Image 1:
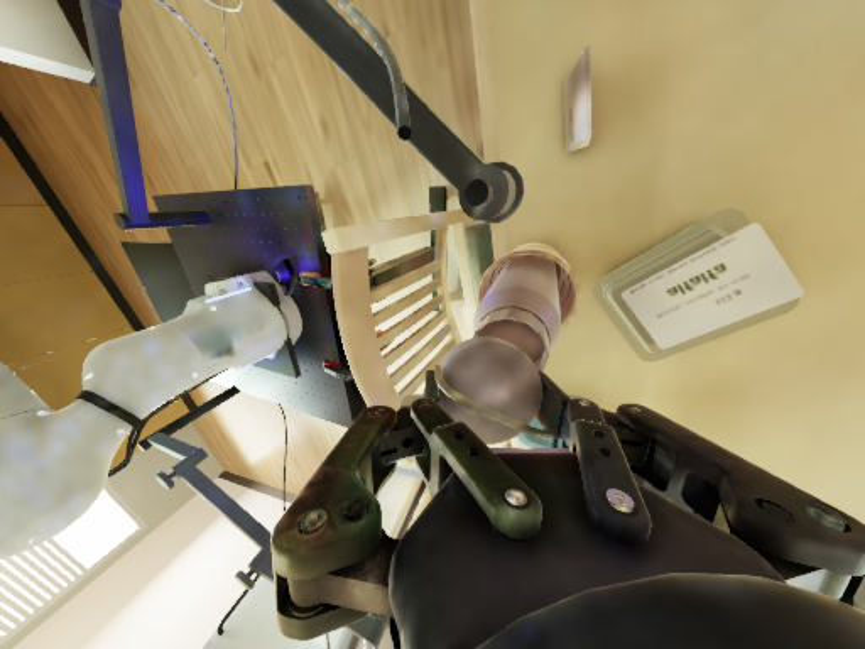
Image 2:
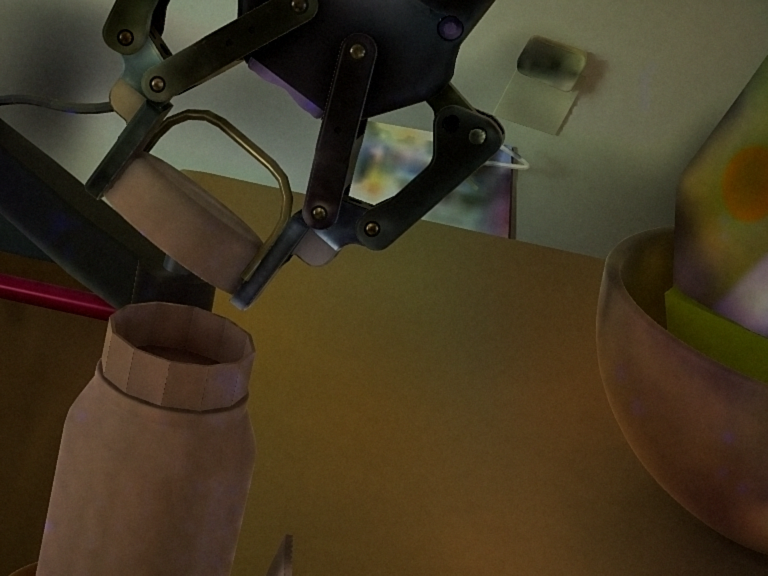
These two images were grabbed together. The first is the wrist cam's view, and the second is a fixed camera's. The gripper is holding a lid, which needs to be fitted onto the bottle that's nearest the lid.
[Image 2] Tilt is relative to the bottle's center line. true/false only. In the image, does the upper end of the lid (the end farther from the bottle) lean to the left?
false
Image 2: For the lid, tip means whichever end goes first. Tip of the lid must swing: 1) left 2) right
2
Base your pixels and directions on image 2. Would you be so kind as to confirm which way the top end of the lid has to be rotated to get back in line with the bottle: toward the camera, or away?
Toward
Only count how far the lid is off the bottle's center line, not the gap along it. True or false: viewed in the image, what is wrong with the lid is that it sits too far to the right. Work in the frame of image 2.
False
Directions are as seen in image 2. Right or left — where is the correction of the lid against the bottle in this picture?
Right
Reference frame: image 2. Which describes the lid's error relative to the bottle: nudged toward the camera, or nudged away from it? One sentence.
It's nudged toward the camera.
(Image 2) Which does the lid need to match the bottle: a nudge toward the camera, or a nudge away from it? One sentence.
It needs a nudge away from the camera.
